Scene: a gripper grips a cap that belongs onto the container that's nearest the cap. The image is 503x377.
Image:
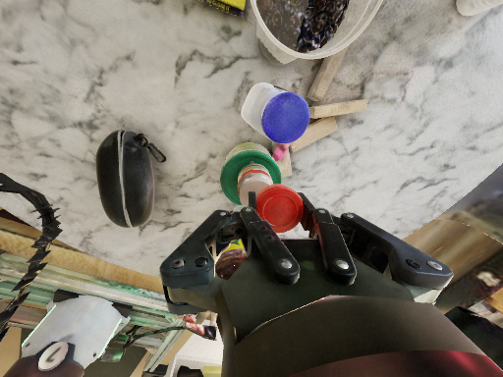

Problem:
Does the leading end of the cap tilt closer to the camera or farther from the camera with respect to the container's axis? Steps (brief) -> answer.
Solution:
If it were straight, the cap would be seen about 35° from end-on
It's seen about 22° from end-on
Its rear end leans 35 - 22 = 13° closer to the camera, so its leading end points farther from the camera
=> Farther
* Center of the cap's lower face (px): (276, 206)
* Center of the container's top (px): (257, 197)
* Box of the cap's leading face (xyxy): [254, 183, 299, 226]
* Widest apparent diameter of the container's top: 35 px
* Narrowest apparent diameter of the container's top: 30 px
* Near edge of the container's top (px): (252, 181)
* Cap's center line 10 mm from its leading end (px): (278, 209)
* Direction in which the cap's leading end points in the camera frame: [-0.03, -0.24, 0.97]
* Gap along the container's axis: 28.8 mm
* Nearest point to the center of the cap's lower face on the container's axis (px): (259, 211)
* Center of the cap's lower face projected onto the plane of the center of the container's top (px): (271, 191)
